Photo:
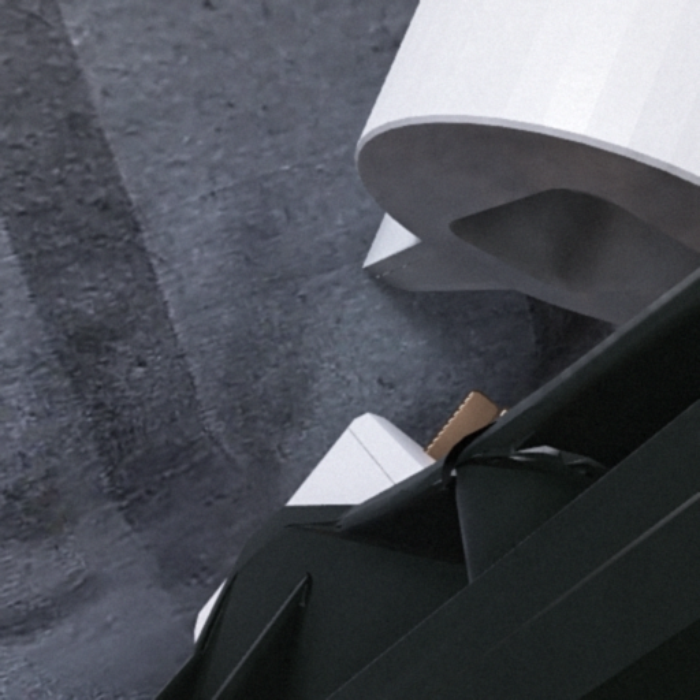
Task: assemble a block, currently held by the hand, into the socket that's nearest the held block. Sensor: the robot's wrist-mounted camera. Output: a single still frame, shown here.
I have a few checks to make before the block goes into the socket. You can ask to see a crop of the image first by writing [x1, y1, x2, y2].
[310, 140, 700, 530]
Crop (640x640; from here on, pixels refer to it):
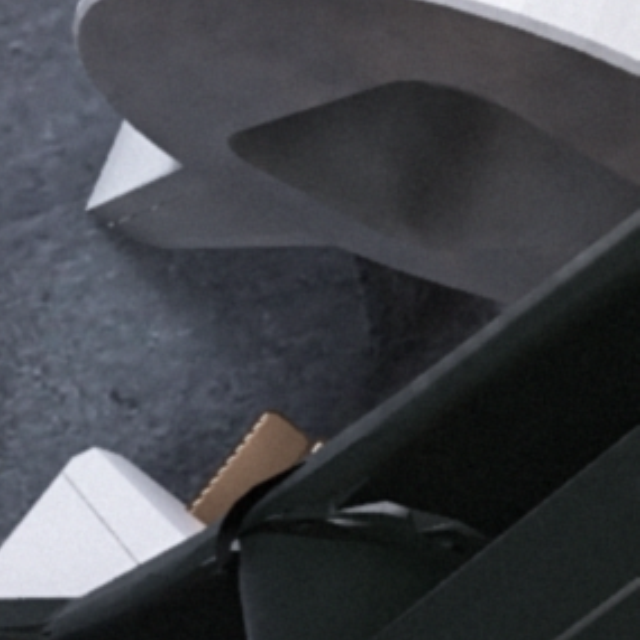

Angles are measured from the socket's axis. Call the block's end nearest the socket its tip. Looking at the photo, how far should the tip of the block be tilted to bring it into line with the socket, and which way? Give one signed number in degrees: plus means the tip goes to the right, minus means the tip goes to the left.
-16°

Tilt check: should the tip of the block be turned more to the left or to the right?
left

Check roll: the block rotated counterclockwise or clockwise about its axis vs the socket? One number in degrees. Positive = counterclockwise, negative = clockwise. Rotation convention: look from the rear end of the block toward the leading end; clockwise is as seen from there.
0

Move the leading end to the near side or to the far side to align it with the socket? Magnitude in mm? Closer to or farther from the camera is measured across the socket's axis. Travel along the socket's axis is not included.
5.7 mm to the near side

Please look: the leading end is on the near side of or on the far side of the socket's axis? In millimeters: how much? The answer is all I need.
5.7 mm to the far side

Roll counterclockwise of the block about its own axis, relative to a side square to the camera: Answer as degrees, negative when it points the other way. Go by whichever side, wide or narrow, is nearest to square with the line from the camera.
-28

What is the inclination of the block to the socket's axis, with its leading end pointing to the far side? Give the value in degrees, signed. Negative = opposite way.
-1

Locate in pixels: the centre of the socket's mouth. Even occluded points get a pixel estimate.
(425,179)

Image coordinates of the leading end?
(317,436)

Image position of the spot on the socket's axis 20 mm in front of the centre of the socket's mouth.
(347,373)

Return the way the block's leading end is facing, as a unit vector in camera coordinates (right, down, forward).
[0.63, -0.78, 0.01]

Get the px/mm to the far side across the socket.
3.4

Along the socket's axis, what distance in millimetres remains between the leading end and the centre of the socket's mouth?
26.0 mm

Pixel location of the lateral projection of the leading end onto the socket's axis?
(323,431)
